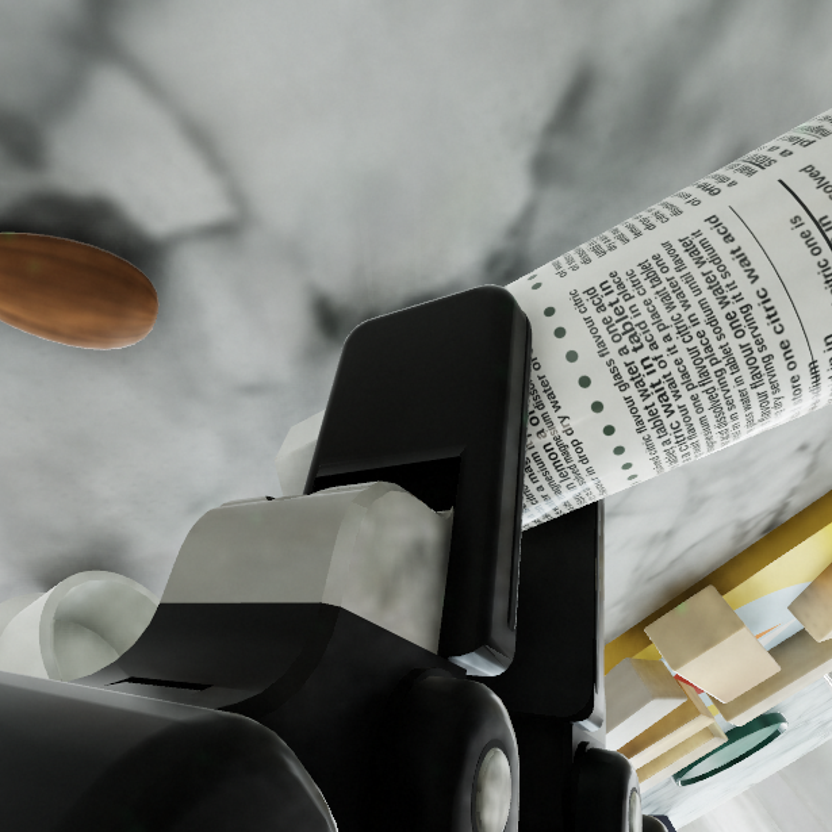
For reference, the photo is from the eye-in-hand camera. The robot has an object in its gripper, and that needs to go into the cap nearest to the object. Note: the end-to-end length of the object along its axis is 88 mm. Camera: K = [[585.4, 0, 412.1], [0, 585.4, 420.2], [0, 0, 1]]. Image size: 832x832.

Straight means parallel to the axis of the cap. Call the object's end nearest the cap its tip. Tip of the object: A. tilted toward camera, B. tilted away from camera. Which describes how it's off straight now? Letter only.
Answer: B

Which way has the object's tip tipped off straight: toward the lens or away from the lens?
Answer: Away from the lens, by 10°.

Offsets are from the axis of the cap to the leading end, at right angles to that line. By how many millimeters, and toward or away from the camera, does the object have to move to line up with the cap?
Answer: 1.5 mm away from the camera.

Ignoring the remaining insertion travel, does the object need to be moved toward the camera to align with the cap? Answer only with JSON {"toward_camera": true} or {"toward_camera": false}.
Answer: {"toward_camera": false}

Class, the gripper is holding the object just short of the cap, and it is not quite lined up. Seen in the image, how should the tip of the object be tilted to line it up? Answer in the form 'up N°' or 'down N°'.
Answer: down 10°
